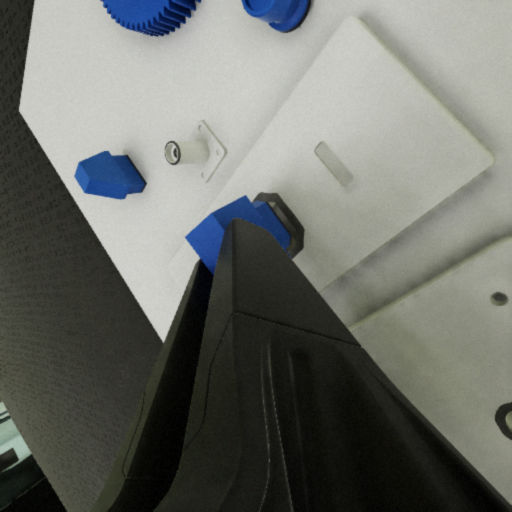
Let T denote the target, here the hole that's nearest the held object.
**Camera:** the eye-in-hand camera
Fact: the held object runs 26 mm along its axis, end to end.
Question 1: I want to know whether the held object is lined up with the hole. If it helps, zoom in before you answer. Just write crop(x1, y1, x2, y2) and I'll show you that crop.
crop(220, 160, 360, 300)
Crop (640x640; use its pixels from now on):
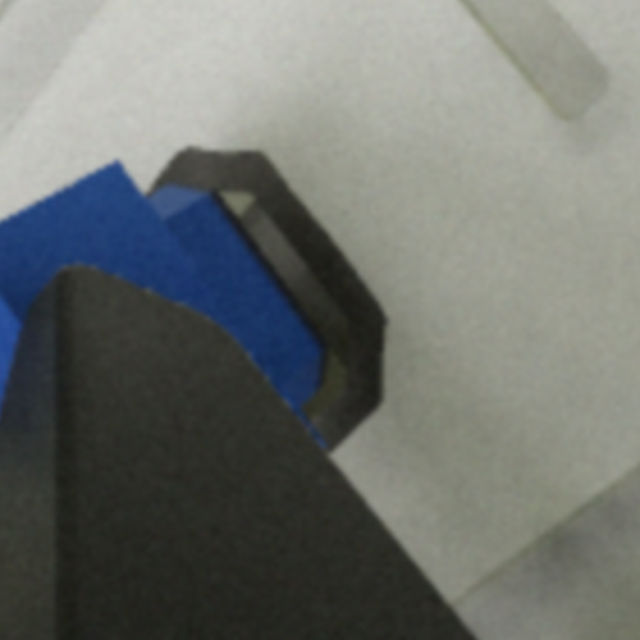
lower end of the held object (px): (232, 295)
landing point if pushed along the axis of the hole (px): (292, 276)
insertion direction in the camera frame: [0.60, -0.25, 0.76]

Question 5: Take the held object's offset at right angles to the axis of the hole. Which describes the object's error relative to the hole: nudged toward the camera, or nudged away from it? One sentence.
It's nudged toward the camera.
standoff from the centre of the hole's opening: 7.5 mm
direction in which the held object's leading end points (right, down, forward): [0.48, -0.40, 0.78]

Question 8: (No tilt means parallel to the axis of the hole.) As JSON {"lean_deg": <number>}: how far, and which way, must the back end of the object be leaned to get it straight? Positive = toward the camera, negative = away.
{"lean_deg": -4.3}

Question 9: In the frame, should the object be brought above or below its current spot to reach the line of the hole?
Below

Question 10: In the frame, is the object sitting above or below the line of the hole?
Above
